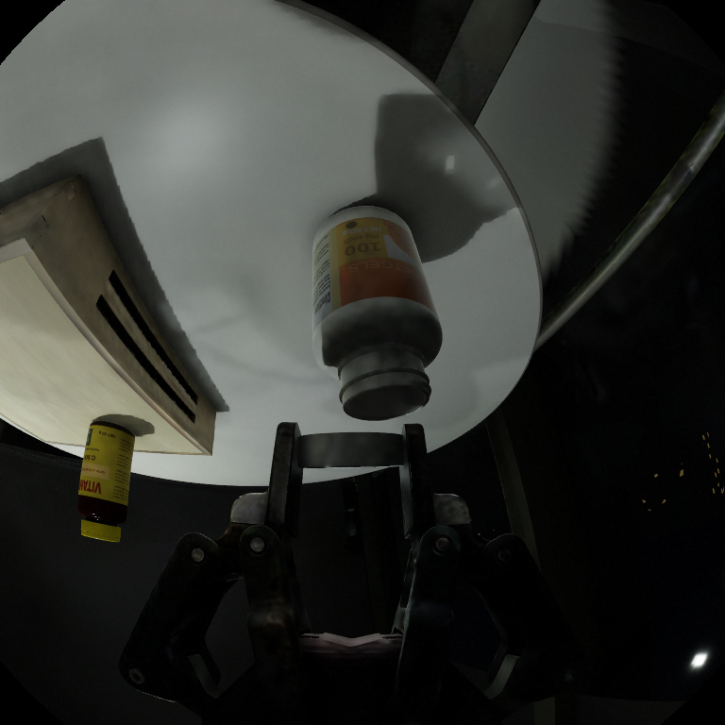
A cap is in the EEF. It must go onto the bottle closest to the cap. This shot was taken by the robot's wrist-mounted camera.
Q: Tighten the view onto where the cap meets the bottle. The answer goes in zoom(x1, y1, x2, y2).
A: zoom(230, 300, 470, 540)
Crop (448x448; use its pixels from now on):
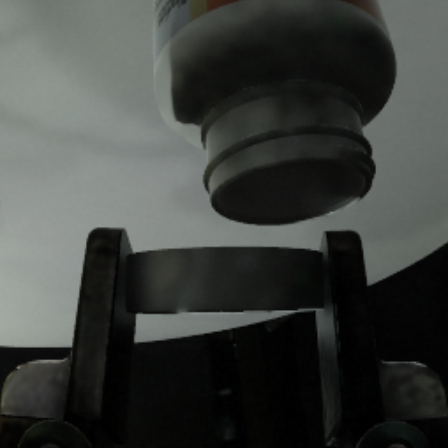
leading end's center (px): x=224, y=258
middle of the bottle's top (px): x=292, y=196
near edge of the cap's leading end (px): x=214, y=246
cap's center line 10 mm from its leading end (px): x=225, y=307
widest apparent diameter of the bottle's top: 164 px
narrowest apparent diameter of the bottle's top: 64 px
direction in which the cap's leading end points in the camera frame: [-0.02, -0.94, 0.33]
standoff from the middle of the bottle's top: 1.26 cm
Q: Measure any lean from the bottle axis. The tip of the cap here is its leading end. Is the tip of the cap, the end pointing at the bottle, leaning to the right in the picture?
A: Yes
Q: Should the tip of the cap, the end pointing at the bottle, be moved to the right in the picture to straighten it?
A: No
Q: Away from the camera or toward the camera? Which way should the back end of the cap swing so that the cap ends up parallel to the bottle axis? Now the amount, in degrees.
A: 12° toward
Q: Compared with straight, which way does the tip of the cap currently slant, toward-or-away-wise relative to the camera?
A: Toward the camera
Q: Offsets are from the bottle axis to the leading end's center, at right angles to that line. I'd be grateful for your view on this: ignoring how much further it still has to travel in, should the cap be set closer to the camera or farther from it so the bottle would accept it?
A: farther
